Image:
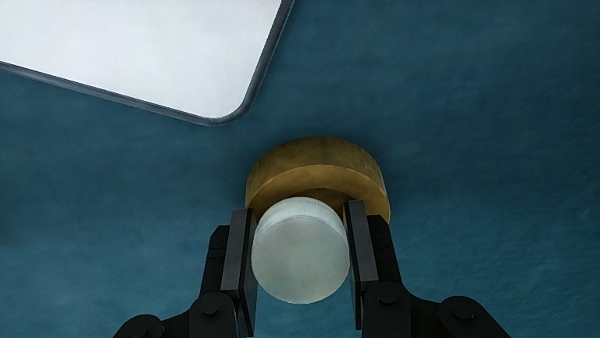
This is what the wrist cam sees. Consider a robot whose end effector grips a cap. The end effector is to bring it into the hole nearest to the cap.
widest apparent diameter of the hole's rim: 92 px
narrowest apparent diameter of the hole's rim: 64 px
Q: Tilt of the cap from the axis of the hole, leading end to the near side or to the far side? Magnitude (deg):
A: 22 deg to the far side
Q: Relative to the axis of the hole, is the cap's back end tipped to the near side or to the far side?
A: near side
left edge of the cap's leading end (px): (255, 241)
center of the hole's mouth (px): (317, 222)
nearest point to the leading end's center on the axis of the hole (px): (319, 237)
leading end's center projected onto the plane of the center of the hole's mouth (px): (299, 222)
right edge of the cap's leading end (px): (345, 235)
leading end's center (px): (300, 238)
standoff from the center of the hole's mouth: 7.5 mm
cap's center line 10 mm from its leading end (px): (300, 252)
